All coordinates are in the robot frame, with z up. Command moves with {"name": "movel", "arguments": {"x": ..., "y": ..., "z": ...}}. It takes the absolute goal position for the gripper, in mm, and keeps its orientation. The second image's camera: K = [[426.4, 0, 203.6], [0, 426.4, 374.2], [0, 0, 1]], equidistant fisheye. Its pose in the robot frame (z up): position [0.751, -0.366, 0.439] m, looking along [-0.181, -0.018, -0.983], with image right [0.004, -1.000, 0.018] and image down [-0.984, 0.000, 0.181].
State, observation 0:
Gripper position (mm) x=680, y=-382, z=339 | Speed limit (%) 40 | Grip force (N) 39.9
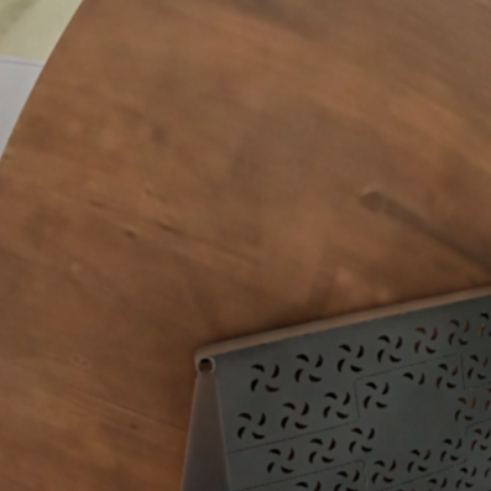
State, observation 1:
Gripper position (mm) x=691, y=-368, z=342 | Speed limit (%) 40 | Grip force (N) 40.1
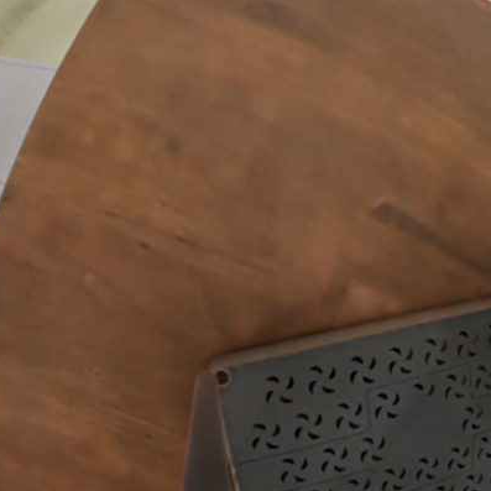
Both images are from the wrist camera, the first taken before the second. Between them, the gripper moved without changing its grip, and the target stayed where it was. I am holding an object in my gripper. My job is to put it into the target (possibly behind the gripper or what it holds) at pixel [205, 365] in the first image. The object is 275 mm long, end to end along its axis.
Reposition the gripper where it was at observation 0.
{"name": "movel", "arguments": {"x": 680, "y": -382, "z": 339}}
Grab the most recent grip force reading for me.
40.1 N
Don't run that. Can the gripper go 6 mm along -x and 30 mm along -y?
{"name": "movel", "arguments": {"x": 685, "y": -398, "z": 342}}
